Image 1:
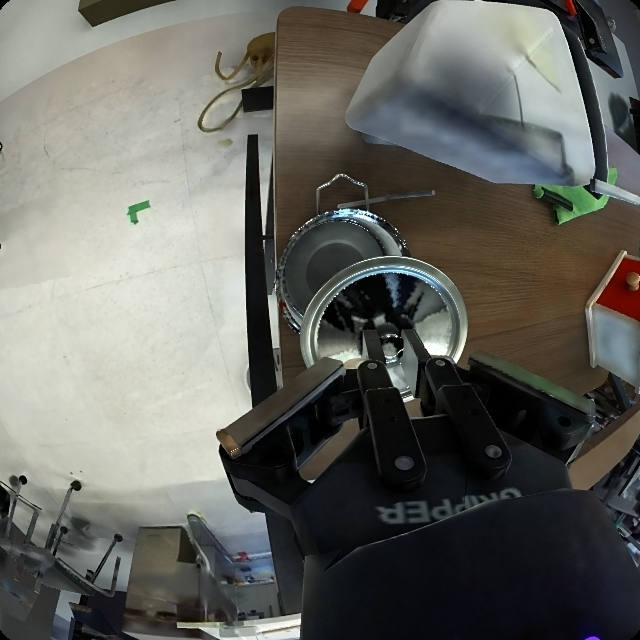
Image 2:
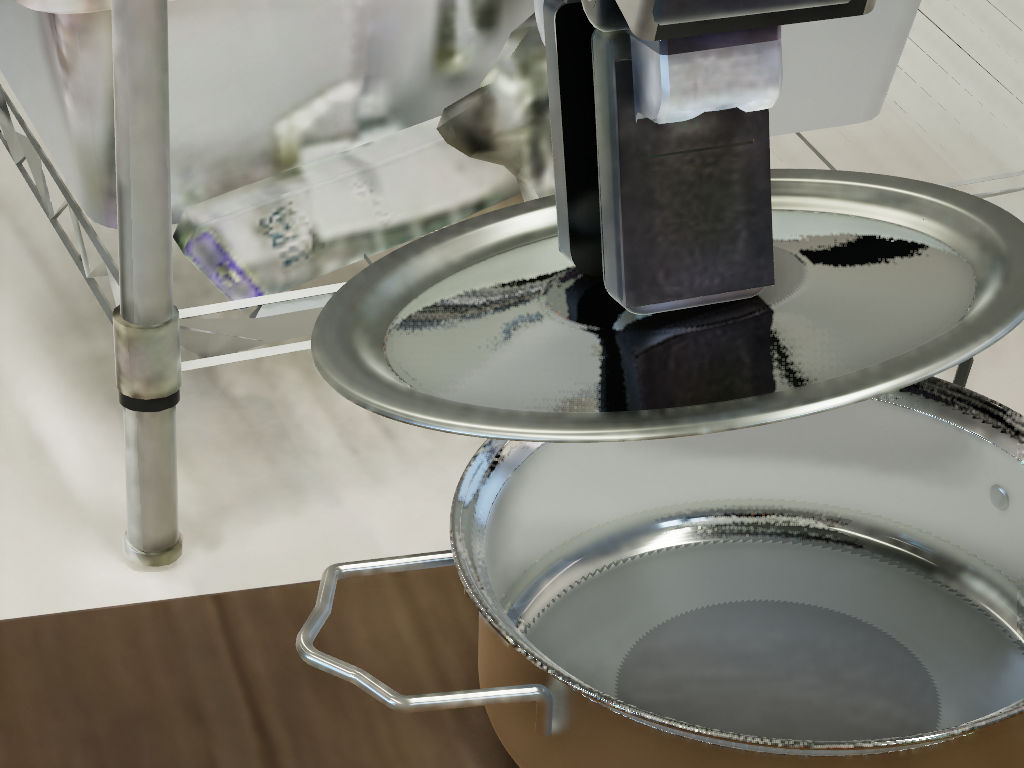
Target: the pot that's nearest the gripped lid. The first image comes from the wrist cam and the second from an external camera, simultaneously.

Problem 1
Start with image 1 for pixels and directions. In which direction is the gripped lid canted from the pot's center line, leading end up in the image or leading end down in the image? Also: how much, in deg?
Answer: up, 5.9 degrees
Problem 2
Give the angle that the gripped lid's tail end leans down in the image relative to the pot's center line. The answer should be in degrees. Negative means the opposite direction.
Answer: 5.9
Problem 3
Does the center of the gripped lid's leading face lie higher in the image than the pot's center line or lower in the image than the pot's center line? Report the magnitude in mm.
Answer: lower, 23 mm
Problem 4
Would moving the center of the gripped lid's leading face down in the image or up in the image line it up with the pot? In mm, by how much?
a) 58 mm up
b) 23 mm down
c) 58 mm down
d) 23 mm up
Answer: d
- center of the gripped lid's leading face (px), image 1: (386, 338)
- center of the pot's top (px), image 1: (349, 282)
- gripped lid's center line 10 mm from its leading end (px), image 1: (389, 347)
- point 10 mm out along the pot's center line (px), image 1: (353, 286)
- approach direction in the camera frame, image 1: [-0.21, -0.33, 0.92]
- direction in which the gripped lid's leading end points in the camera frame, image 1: [0.02, -0.44, 0.90]
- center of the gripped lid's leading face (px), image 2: (678, 312)
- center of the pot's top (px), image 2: (792, 530)
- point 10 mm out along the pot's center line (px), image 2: (798, 473)
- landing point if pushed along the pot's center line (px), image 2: (659, 586)
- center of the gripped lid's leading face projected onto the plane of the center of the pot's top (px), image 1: (360, 314)
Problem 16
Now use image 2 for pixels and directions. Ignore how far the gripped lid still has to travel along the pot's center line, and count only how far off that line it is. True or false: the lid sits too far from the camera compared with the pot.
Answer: False
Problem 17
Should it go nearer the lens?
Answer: No
